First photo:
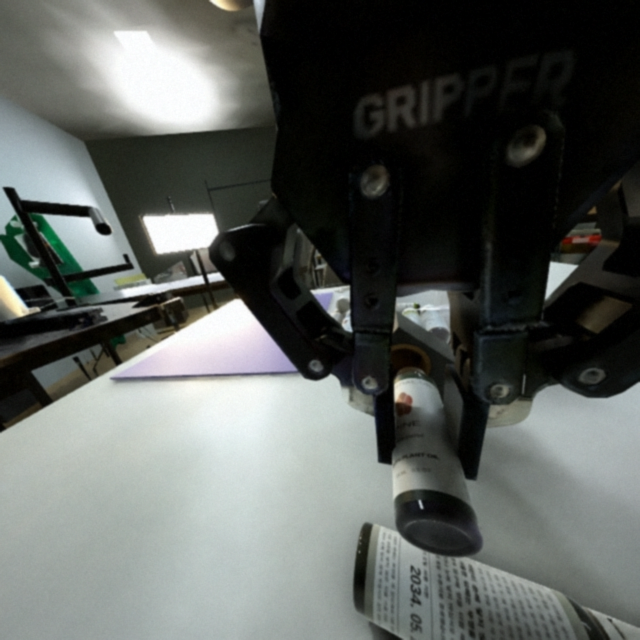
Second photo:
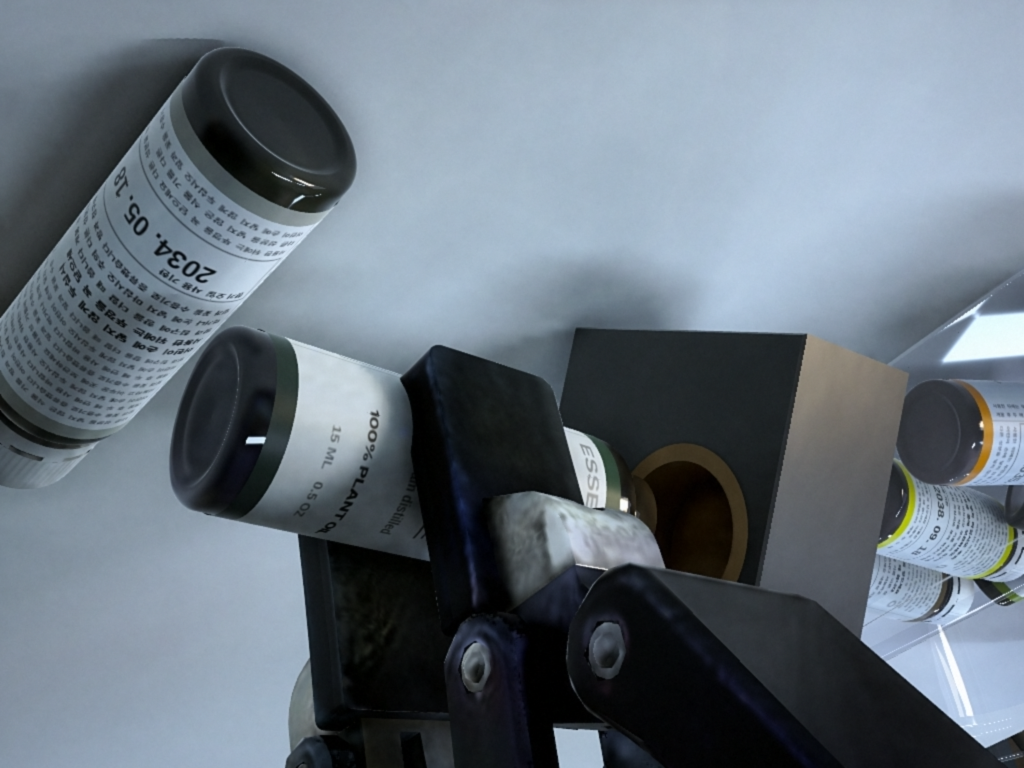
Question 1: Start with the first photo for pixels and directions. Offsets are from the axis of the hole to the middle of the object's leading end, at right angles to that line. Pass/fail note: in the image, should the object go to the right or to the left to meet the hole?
To the left

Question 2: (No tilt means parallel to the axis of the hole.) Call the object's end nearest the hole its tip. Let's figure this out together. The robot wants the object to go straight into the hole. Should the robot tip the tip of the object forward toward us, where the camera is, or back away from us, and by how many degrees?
Back away from us, 4 degrees.

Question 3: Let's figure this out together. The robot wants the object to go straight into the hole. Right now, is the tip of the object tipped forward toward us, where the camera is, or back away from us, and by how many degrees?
Forward toward us, 4 degrees.

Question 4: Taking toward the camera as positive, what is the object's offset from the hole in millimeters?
-3.3 mm

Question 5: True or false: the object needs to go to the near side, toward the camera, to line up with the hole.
True

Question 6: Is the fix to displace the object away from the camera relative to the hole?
No
